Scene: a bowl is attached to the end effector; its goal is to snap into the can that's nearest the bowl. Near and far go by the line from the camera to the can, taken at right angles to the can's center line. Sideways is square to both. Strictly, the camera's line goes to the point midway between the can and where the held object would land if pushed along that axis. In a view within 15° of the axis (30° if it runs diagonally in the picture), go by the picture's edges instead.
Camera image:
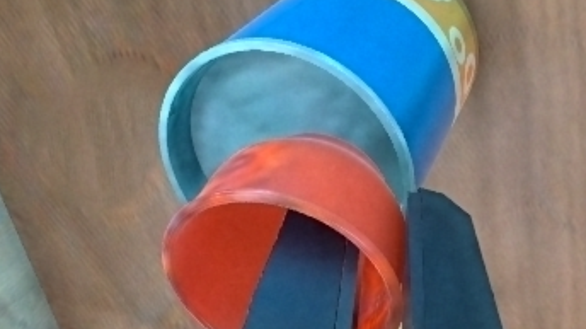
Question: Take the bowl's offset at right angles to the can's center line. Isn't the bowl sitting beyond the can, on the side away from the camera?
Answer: No
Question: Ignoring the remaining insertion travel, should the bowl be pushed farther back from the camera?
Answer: Yes.
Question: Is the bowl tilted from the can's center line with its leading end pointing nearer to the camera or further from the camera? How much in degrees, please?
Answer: nearer, 3°
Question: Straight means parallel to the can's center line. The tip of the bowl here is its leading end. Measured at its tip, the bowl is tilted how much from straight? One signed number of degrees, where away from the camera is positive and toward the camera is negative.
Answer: -3°
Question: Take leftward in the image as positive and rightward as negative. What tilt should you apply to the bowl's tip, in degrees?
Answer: -8°
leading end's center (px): [325, 181]
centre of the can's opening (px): [278, 170]
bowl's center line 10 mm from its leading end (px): [311, 211]
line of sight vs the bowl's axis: 44°
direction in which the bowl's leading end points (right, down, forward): [0.24, -0.55, 0.80]
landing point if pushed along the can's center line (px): [330, 173]
